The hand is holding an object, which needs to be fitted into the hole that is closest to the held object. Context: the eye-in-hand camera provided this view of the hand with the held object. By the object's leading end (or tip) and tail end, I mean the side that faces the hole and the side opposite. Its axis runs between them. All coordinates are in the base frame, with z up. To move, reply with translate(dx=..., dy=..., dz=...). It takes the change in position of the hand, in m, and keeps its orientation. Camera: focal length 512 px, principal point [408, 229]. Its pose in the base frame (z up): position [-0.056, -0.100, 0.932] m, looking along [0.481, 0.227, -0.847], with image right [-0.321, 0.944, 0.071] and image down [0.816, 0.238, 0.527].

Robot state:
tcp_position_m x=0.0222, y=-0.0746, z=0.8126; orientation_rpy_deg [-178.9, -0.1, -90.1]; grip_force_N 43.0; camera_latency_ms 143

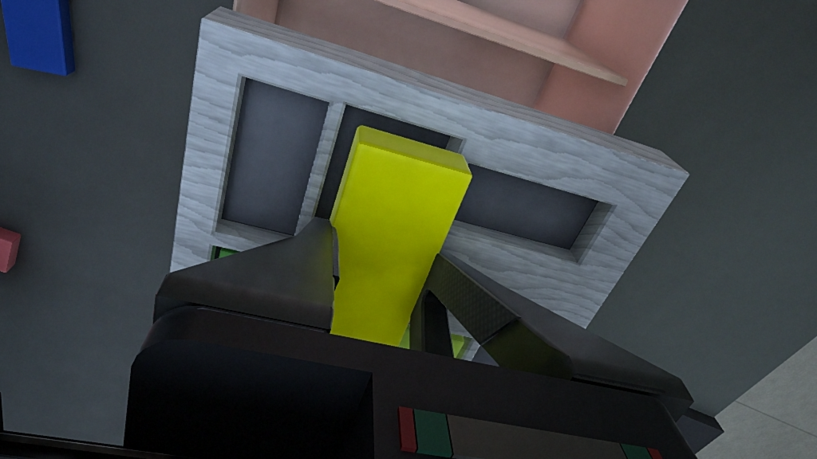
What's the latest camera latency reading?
143 ms

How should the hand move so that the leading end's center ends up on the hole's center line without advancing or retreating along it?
translate(dx=-0.0013, dy=-0.0025, dz=0.0000)

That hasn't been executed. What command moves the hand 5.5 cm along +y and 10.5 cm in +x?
translate(dx=0.1050, dy=0.0550, dz=0.0000)
